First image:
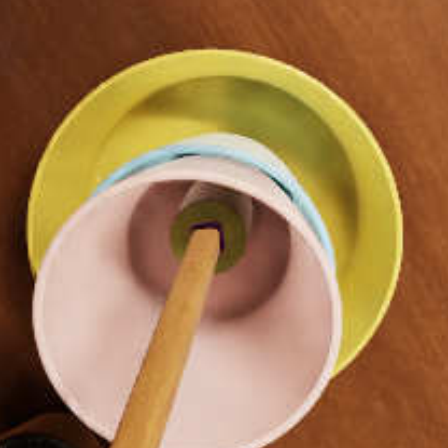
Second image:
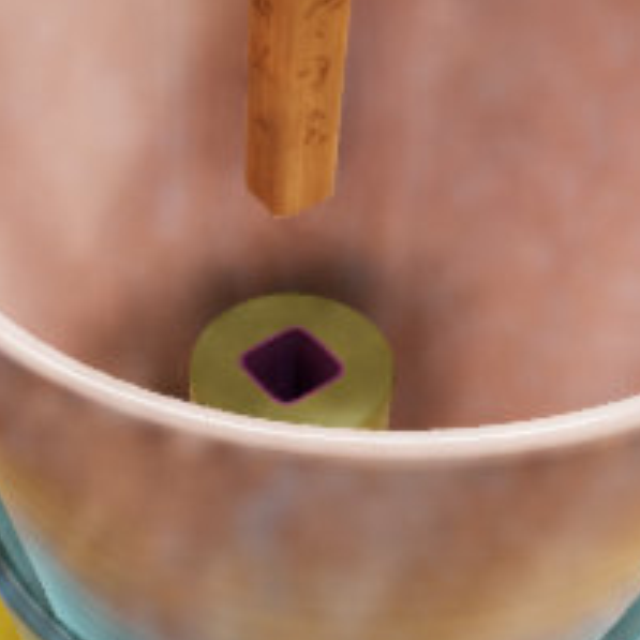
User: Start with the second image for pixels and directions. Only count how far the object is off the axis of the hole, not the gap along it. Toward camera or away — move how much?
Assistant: 4.6 mm toward the camera.
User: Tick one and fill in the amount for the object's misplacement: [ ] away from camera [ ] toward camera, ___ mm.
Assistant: Away from camera, 4.6 mm
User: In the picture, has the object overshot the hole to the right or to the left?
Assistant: It has overshot to the left.
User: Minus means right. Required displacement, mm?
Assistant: -1.3 mm
